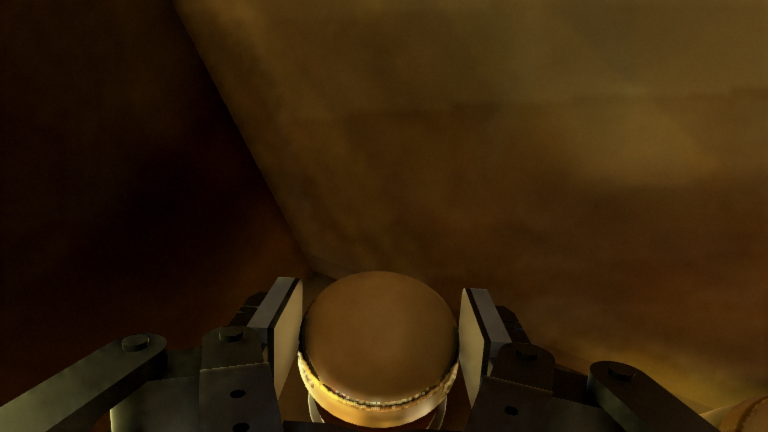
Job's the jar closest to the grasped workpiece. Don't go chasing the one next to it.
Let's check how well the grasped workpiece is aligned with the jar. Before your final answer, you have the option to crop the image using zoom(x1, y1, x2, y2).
zoom(310, 212, 530, 432)
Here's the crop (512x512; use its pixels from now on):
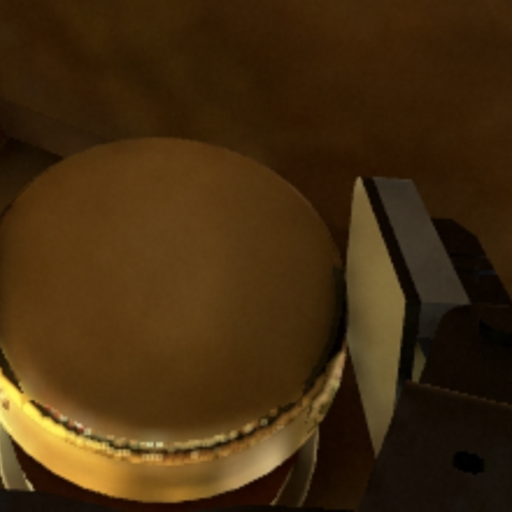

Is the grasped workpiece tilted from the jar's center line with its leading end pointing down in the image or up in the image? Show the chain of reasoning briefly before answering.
Leading end at (159, 320)
10 mm back along its center line: (162, 279)
If it were straight, that would be at (159, 298)
The difference has a component of 20.0 px up in the image
At about 7.48 px/mm, that's 20.0 / 7.48 = 2.7 mm
Its back end leans asin(2.7 / 10) = 16° that way, so its leading end points down in the image
So: down

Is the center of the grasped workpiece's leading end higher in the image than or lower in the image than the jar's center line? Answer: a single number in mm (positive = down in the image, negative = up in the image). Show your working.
Leading end at (159, 320), jar at (157, 387)
Gap along the axis ≈ 9.7 mm
Pushed straight on, it lands at (159, 339)
Its miss has a component of 48.4 px up in the image
Scale that way ≈ 7.06 px/mm
Offset = 48.4 / 7.06 = 6.9 mm
So: -6.9

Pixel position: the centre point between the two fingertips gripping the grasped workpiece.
(164, 246)

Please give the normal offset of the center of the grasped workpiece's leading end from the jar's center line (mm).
6.9 mm
